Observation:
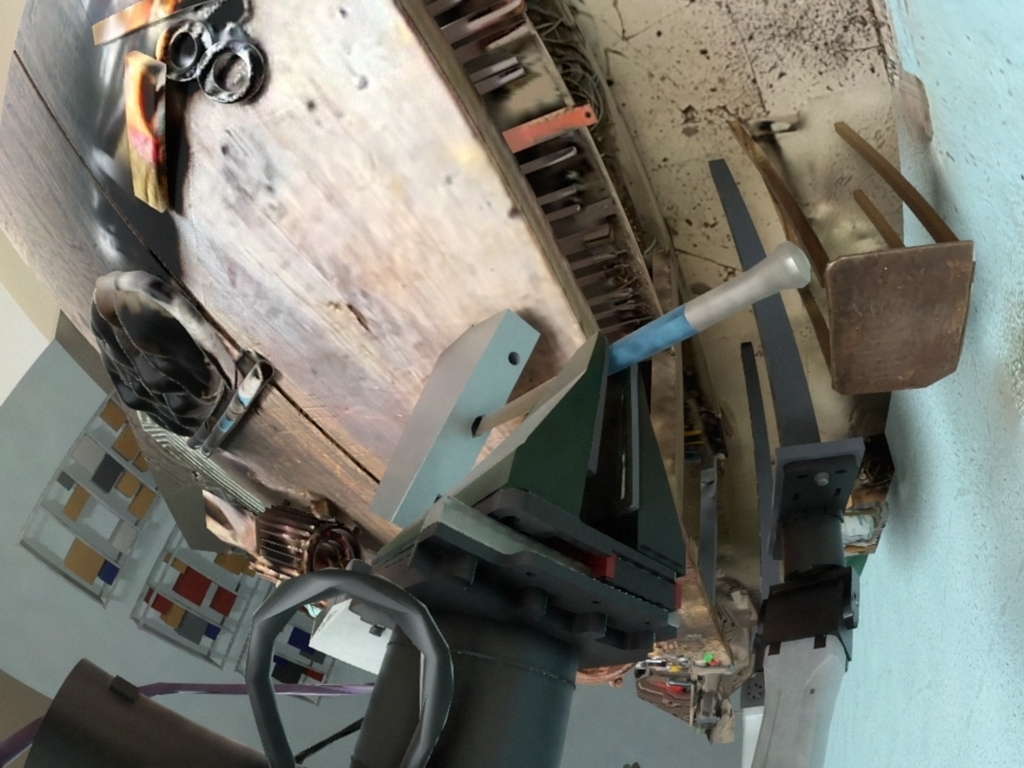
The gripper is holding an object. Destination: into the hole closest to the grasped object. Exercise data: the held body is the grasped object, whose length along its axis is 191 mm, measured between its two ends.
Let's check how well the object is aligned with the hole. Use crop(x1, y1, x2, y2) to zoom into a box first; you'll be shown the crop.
crop(410, 370, 510, 470)
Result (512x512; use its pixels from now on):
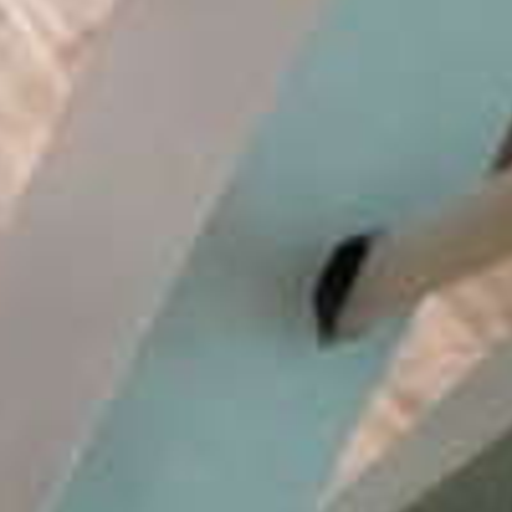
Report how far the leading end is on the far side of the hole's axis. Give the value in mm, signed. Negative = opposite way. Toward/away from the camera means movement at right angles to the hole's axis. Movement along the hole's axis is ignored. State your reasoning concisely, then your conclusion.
Leading end at (352, 293), hole at (352, 287)
Gap along the axis ≈ 3.2 mm
Pushed straight in, it lands at (339, 295)
Its miss has a component of 14.4 px toward the camera
Scale that way ≈ 8.02 px/mm
Offset = 14.4 / 8.02 = 1.8 mm
Answer: -1.8
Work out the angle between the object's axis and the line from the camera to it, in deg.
29 degrees
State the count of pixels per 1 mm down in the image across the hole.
9.0
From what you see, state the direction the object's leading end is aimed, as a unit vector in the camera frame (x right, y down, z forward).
[-0.50, 0.30, 0.81]
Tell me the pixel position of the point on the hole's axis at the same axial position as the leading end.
(366, 286)
